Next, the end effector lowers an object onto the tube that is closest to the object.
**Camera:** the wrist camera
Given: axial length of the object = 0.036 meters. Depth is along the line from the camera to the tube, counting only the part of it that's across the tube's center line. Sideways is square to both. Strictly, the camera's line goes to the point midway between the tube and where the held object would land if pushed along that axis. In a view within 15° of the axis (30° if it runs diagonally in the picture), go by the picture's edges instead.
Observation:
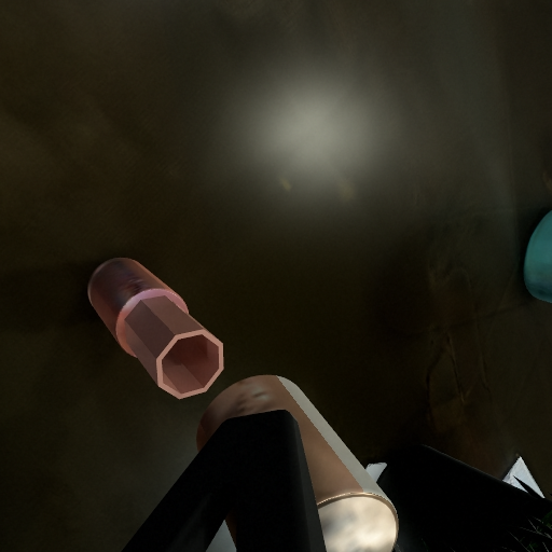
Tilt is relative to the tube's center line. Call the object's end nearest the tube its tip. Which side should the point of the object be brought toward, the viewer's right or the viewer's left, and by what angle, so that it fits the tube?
The viewer's left, 9°
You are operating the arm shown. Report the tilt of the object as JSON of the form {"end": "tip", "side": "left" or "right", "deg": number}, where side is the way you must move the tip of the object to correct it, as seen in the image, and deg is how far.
{"end": "tip", "side": "left", "deg": 9}
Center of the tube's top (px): [191, 364]
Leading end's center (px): [253, 425]
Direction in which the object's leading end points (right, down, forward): [-0.39, -0.34, 0.86]
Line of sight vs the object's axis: 42 deg
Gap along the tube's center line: 34.4 mm
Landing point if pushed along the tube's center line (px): [193, 362]
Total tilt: 9 deg
